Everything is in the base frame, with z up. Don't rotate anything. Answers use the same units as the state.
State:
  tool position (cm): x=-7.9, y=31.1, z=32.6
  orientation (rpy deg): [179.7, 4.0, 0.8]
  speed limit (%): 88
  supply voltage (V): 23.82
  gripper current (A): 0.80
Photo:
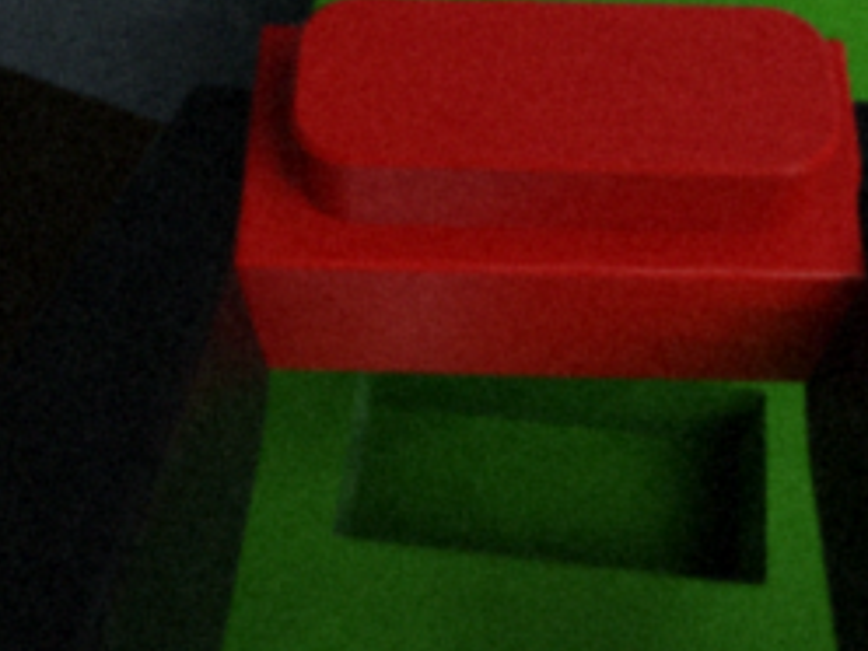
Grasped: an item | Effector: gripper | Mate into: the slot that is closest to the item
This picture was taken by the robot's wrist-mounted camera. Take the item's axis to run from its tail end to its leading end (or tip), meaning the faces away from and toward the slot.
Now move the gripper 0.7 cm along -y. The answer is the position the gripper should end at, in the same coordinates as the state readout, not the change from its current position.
x=-7.9, y=30.4, z=32.6
